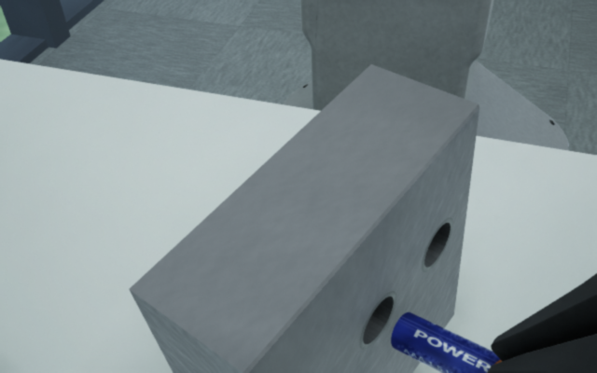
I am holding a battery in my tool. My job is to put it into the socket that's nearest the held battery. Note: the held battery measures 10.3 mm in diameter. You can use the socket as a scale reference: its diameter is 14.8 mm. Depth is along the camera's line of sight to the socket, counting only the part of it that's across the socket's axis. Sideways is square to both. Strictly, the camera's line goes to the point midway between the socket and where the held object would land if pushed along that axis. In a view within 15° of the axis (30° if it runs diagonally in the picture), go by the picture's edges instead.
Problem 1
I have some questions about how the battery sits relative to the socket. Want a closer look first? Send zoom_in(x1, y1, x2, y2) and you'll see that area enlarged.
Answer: zoom_in(330, 173, 530, 373)
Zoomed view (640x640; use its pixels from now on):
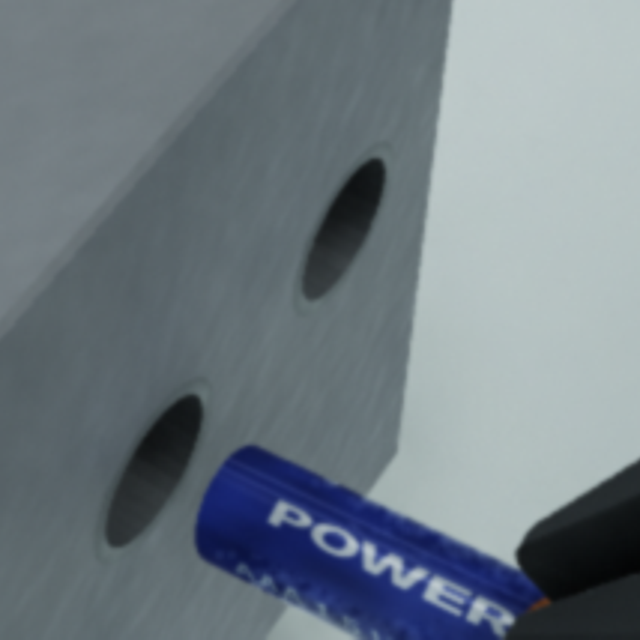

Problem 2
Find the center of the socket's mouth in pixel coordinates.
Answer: (155, 471)

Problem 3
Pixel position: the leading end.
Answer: (223, 499)

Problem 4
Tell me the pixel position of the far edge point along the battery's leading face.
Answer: (247, 513)

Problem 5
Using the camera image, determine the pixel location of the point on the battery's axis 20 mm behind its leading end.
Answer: (440, 606)

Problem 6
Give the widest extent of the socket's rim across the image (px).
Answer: 174 px

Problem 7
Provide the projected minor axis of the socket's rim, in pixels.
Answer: 53 px

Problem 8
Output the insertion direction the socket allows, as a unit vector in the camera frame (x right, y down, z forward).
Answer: [-0.78, -0.40, 0.49]

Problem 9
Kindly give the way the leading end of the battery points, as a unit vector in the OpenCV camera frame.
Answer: [-0.73, -0.27, 0.63]

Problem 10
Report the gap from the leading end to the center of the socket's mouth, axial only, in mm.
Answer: 7.3 mm

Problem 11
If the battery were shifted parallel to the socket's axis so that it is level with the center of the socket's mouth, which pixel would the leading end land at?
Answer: (149, 455)

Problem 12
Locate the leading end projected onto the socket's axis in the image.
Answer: (228, 515)

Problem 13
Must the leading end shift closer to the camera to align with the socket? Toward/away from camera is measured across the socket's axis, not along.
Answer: no

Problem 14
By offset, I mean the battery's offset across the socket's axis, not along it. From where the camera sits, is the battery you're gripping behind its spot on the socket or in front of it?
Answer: In front

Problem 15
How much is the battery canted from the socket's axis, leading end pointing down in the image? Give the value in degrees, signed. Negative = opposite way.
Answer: 4.2

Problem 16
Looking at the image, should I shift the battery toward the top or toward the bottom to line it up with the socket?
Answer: Shift it toward the bottom of the image.

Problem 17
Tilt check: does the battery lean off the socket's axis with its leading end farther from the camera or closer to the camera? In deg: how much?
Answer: farther, 10.5°

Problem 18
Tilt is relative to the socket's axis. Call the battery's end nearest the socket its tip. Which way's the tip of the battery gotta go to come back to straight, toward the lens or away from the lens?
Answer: Toward
